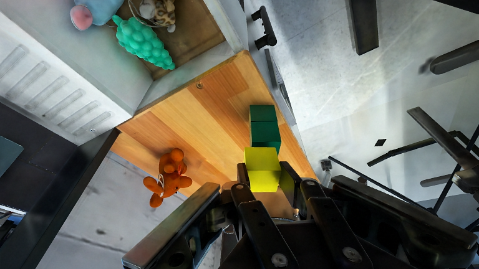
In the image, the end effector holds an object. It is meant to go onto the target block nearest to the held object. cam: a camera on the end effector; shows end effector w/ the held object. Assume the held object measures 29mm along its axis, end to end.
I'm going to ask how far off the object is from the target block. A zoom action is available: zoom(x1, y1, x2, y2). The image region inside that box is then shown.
zoom(210, 110, 310, 210)
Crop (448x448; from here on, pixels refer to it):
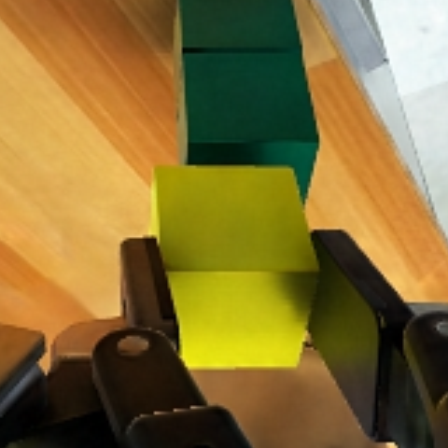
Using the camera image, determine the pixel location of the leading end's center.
(217, 215)
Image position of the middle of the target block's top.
(247, 184)
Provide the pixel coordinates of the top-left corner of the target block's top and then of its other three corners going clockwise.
(187, 141), (322, 141), (302, 222), (180, 222)
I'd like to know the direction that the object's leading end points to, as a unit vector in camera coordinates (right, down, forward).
[-0.03, -0.60, 0.80]
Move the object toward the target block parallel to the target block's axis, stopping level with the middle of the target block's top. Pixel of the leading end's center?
(213, 176)
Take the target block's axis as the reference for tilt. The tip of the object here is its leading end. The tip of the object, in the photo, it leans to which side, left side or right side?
left
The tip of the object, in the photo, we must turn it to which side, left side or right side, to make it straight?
right
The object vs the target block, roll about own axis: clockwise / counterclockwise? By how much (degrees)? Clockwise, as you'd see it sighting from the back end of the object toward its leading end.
Clockwise, 2 degrees
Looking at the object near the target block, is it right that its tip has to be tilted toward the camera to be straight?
Yes
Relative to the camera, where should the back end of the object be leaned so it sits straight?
Away from the camera
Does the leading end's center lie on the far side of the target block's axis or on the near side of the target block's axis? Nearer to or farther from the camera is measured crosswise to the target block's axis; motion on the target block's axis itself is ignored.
Near side
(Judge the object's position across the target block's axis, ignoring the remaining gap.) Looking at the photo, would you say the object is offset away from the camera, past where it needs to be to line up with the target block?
No
